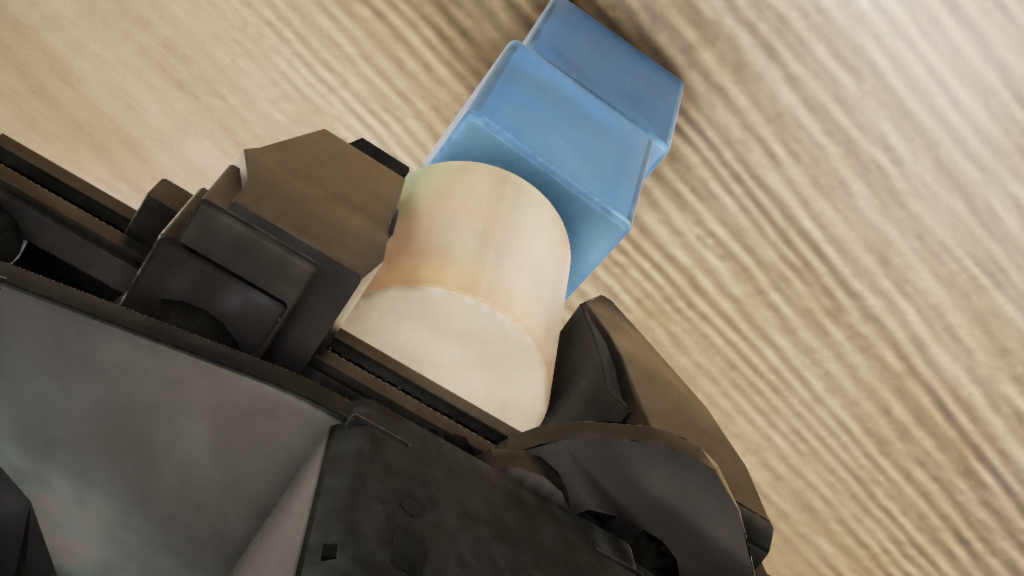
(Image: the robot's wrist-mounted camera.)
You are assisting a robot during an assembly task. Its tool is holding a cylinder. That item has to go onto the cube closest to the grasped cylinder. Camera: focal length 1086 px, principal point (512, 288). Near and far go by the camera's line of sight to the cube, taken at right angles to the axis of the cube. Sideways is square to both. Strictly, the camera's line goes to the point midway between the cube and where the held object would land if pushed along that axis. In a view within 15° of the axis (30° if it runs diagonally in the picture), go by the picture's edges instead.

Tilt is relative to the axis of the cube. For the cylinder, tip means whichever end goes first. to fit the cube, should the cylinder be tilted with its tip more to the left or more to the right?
right
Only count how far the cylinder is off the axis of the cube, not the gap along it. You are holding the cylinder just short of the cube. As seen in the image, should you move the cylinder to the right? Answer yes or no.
Yes
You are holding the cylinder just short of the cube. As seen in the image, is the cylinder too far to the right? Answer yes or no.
No
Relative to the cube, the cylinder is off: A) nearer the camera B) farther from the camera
A
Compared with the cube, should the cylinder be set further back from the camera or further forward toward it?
Further back
